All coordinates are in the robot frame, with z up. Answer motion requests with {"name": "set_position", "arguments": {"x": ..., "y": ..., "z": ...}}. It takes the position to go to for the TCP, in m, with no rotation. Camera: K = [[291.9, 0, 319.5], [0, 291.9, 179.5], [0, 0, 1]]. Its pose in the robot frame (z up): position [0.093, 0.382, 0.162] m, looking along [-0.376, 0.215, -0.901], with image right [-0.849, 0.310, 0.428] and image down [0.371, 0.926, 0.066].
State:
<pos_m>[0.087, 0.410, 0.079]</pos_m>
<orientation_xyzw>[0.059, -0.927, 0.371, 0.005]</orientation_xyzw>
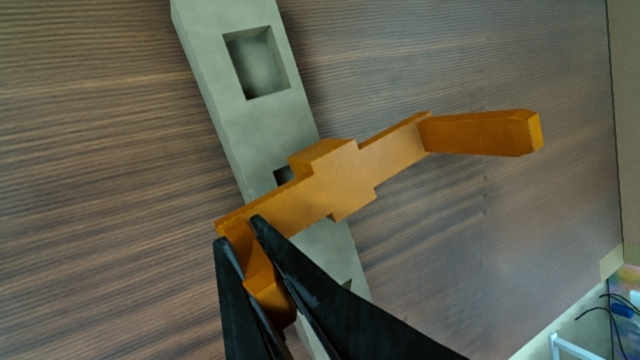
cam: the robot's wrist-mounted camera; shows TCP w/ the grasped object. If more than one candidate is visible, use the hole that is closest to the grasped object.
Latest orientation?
[0.059, -0.927, 0.371, 0.005]
